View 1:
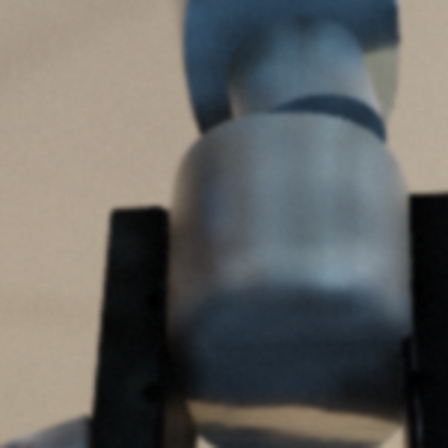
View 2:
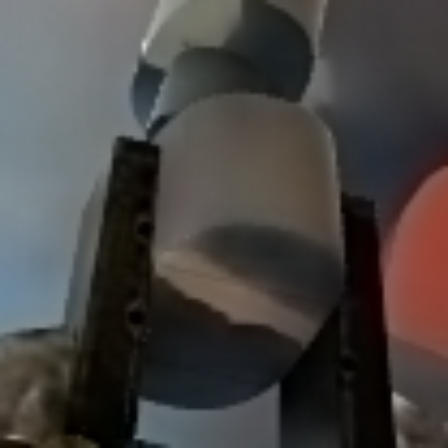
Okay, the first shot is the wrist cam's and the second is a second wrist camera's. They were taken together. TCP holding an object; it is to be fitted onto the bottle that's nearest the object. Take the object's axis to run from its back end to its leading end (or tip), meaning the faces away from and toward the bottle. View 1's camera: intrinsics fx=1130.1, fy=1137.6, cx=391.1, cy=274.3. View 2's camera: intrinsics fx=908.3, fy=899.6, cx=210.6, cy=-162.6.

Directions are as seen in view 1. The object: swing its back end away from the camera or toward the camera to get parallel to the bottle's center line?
toward
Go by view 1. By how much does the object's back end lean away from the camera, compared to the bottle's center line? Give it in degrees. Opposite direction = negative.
+4.0
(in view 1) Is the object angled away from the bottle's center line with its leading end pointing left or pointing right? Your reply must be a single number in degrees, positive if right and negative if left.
+10.8
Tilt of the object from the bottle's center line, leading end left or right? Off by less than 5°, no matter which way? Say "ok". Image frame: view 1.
right
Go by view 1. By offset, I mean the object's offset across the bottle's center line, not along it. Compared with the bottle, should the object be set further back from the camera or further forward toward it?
Further forward
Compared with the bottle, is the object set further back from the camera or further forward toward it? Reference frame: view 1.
Further back
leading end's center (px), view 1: [294, 235]
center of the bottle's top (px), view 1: [315, 149]
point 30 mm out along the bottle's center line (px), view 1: [368, 350]
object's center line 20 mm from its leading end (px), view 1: [295, 385]
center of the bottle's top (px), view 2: [199, 149]
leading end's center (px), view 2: [221, 194]
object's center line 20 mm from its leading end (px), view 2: [219, 324]
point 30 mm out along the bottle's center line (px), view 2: [146, 330]
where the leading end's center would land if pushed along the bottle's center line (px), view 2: [234, 145]
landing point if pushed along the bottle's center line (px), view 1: [281, 179]
